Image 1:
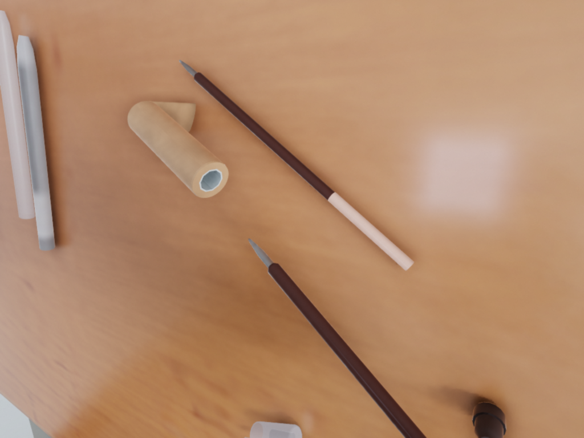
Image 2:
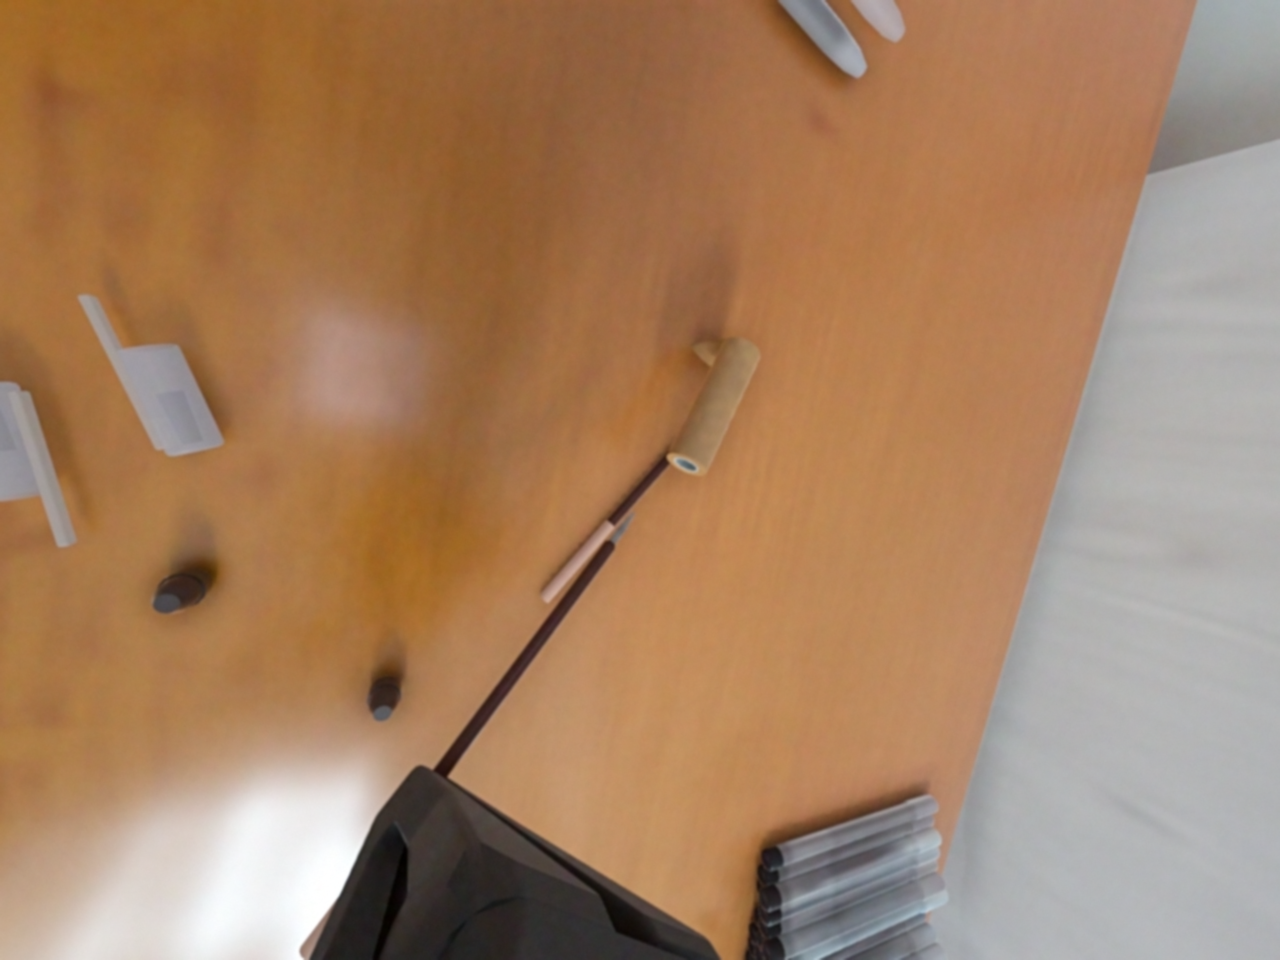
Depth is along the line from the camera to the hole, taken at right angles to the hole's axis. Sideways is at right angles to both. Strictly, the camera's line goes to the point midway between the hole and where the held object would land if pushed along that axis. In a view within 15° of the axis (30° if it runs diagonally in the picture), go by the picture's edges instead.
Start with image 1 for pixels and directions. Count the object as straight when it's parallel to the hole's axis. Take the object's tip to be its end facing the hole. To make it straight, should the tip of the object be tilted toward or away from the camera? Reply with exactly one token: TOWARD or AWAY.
AWAY
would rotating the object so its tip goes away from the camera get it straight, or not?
yes
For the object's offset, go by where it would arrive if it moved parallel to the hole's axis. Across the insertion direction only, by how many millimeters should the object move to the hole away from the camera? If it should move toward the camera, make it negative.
-6.3 mm
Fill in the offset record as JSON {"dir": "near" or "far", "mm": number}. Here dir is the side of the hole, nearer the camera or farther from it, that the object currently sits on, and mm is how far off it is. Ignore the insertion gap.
{"dir": "far", "mm": 6.3}
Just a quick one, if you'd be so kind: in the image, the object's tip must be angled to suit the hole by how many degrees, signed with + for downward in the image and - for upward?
+5°
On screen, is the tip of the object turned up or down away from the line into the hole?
up
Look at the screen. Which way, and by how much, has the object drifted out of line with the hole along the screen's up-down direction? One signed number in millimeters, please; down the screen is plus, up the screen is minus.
+4.6 mm
